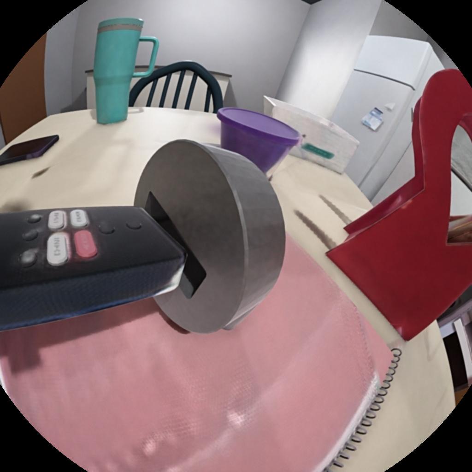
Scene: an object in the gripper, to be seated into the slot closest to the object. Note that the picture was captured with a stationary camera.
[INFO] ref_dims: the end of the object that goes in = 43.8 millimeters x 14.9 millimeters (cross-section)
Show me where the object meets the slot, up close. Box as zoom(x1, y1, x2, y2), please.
zoom(0, 80, 280, 360)
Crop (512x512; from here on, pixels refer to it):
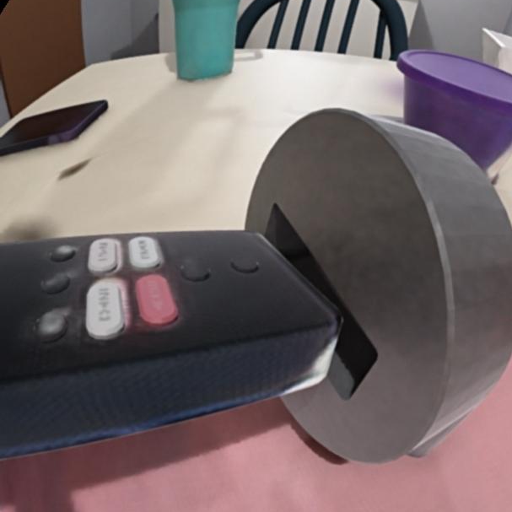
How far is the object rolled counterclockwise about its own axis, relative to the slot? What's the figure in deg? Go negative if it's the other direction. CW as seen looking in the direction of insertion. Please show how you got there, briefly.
Across its leading end, its midline runs from (285, 321) to (294, 264)
Matched to the slot, that would run from (282, 316) to (298, 269)
So it's rolled about 16° counterclockwise
Final answer: 16
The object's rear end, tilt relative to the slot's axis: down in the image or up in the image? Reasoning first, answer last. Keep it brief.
Leading end at (289, 294)
30 mm back along its center line: (150, 310)
If it were straight, that would be at (151, 317)
The difference has a component of 6.8 px up in the image
At about 5.68 px/mm, that's 6.8 / 5.68 = 1.2 mm
Its rear end leans asin(1.2 / 30) = 2° that way, so its leading end points down in the image
Final answer: up
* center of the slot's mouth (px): (304, 294)
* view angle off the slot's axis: 61°
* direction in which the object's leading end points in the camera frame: [0.63, -0.09, 0.77]
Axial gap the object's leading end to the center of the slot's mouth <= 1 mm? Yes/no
no
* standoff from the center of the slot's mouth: 3.5 mm
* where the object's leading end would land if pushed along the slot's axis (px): (303, 291)
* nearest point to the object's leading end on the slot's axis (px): (290, 296)
